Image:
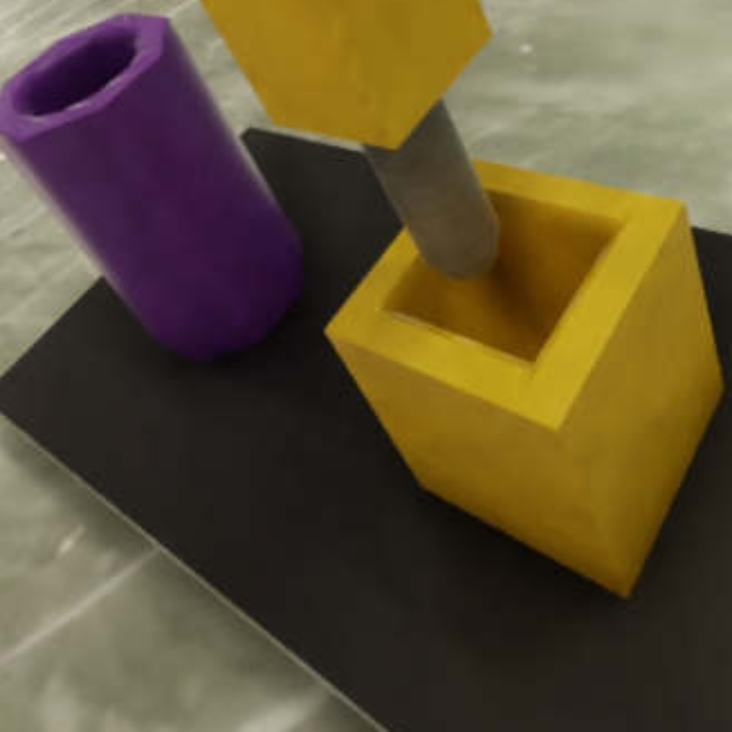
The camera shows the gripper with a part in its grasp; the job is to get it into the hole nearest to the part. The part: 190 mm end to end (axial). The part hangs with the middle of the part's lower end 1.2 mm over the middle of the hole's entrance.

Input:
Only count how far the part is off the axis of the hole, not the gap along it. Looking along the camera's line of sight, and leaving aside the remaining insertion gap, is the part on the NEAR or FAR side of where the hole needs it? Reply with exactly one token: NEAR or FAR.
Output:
FAR
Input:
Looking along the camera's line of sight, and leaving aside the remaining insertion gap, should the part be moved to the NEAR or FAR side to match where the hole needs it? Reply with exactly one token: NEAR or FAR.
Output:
NEAR
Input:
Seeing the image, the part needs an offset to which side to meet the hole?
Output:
The right
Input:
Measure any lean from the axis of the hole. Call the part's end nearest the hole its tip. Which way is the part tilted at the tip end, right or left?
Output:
Right
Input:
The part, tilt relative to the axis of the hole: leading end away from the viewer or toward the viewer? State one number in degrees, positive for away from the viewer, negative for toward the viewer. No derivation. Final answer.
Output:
-1.0
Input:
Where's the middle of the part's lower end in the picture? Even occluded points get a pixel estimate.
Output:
(469,258)
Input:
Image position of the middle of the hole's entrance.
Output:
(499,266)
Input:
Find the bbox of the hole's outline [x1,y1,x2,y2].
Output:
[382, 189, 619, 365]
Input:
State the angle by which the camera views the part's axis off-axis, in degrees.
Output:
46.1
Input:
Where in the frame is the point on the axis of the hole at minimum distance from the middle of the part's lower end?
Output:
(495,258)
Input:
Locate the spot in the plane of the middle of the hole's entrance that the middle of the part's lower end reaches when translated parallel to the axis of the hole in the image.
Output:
(473,267)
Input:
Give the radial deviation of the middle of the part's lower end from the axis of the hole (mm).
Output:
3
